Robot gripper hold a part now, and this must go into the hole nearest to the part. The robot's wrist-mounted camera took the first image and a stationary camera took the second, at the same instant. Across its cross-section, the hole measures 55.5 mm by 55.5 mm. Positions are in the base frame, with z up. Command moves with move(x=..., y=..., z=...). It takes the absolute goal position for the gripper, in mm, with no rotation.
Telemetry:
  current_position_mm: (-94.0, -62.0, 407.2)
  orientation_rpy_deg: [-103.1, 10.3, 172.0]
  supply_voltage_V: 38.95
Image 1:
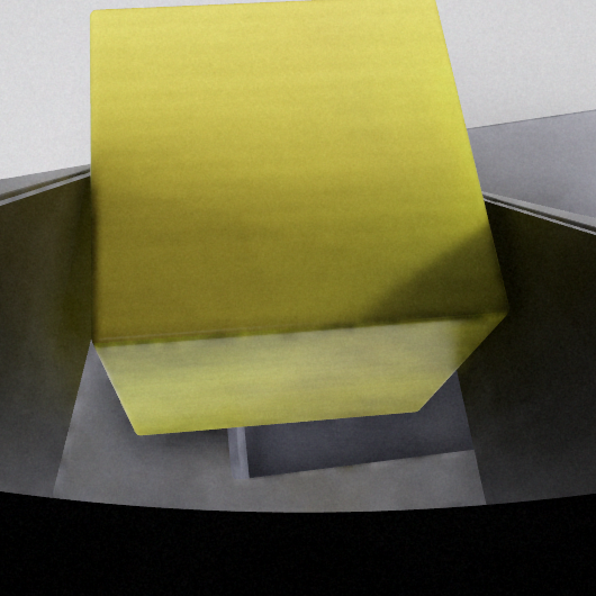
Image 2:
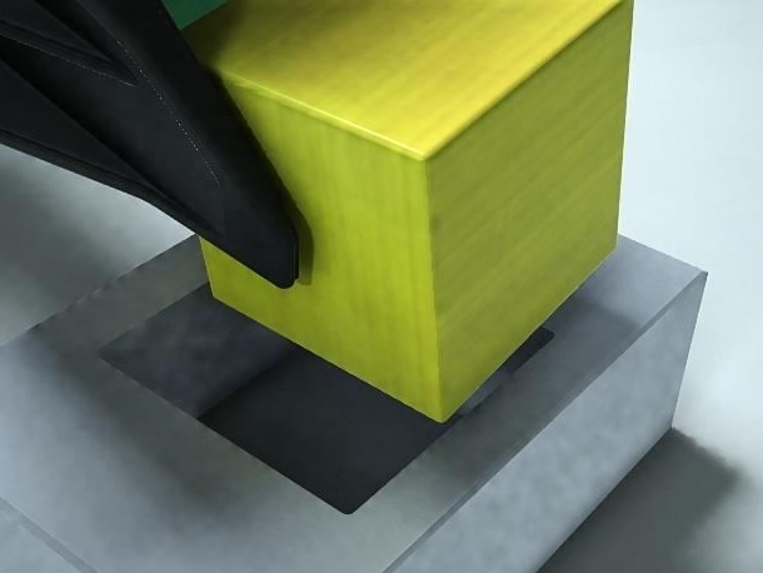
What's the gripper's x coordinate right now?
-94.0

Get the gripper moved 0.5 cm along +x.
move(x=-89.0, y=-62.0, z=407.2)

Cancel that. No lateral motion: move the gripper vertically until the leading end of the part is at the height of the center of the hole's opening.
move(x=-94.0, y=-62.0, z=400.0)
